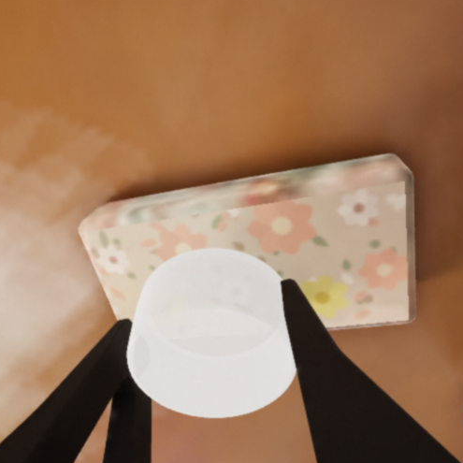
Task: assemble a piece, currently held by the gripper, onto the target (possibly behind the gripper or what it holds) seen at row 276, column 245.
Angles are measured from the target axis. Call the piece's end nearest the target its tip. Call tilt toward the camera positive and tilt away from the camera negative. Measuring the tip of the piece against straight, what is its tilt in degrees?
+3°
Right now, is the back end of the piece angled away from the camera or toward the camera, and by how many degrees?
Away from the camera, 3 degrees
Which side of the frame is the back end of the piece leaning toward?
Right
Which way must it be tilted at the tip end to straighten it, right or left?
right
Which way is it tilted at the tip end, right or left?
left
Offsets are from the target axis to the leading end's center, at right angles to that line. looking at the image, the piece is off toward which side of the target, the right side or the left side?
the left side
